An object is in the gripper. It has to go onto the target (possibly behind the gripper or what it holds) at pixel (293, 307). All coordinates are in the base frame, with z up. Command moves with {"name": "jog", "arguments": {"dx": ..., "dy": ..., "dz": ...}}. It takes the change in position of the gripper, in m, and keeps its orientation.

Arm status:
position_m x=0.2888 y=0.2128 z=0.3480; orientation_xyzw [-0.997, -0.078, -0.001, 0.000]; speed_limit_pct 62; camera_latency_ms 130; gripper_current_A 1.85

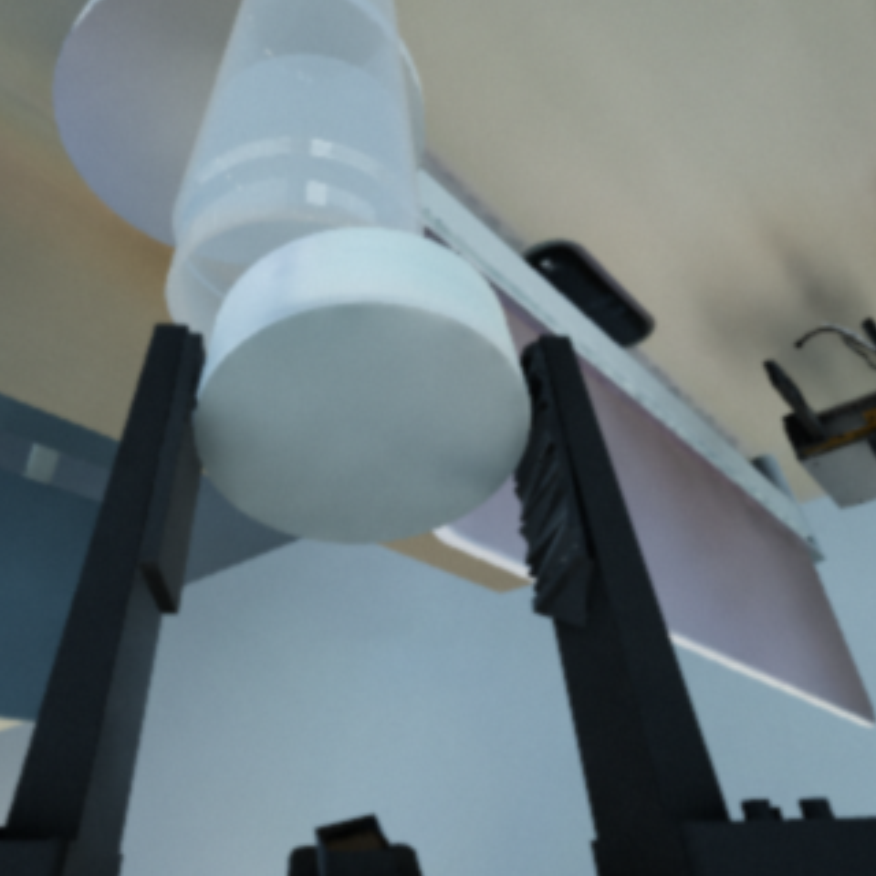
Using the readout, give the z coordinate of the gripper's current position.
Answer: 0.3480 m
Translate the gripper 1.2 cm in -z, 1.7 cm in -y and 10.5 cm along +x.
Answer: {"name": "jog", "arguments": {"dx": 0.1050, "dy": -0.0170, "dz": -0.0120}}
